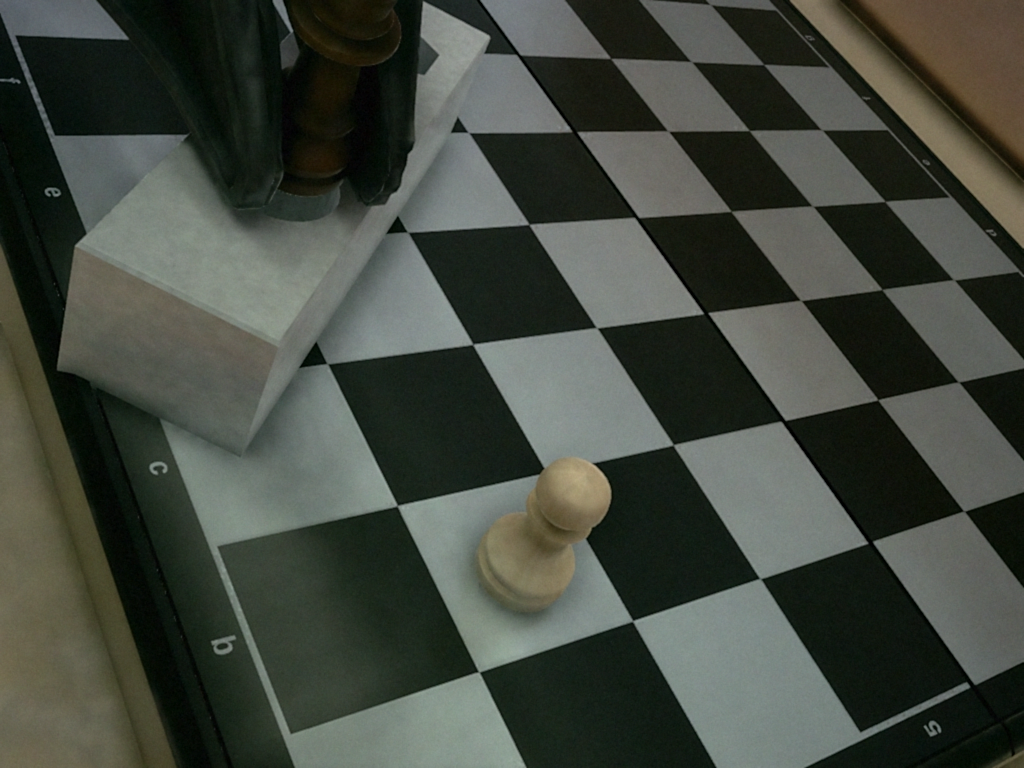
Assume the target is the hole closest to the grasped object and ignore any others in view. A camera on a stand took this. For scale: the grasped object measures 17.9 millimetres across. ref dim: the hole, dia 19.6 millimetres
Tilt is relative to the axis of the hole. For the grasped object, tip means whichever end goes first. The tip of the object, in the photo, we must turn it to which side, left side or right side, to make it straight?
right
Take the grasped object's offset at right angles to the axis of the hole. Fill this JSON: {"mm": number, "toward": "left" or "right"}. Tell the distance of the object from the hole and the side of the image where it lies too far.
{"mm": 0.9, "toward": "right"}
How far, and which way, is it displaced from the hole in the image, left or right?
0.9 mm right
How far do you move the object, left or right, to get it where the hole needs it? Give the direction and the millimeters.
0.9 mm left
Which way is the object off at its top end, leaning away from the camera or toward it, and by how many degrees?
Toward the camera, 8.9°
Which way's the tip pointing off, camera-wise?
Away from the camera.
